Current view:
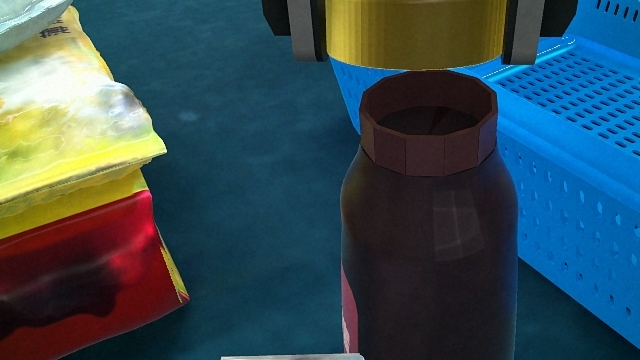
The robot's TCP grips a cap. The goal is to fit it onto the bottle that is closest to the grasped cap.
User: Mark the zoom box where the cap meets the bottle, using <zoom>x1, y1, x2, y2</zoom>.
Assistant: <zoom>270, 0, 580, 310</zoom>
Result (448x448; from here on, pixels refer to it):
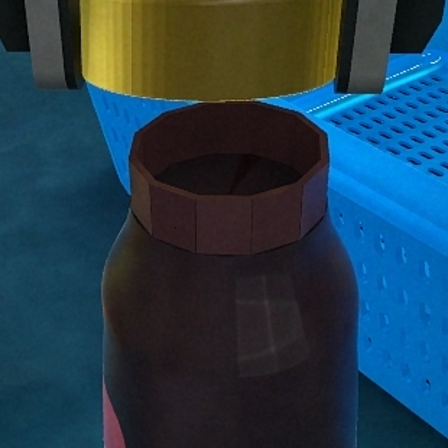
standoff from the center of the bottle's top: 14.8 mm
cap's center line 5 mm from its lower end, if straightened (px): (206, 42)
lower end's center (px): (206, 72)
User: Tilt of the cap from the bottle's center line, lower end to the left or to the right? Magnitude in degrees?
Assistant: 2 degrees left
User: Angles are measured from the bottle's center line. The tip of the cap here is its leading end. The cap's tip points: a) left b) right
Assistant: a
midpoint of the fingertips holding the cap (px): (207, 37)
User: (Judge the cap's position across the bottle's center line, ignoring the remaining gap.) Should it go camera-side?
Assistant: No.
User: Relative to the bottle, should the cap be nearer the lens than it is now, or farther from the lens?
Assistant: Farther
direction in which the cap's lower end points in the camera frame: [0.03, 0.92, 0.40]
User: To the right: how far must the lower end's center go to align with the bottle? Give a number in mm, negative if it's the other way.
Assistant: 3.5
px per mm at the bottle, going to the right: 5.9
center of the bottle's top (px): (228, 146)
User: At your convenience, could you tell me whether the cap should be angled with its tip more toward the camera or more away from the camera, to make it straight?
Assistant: Away
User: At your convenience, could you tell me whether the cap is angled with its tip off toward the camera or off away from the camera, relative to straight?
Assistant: Toward
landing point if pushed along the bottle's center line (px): (207, 151)
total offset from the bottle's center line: 3.9 mm
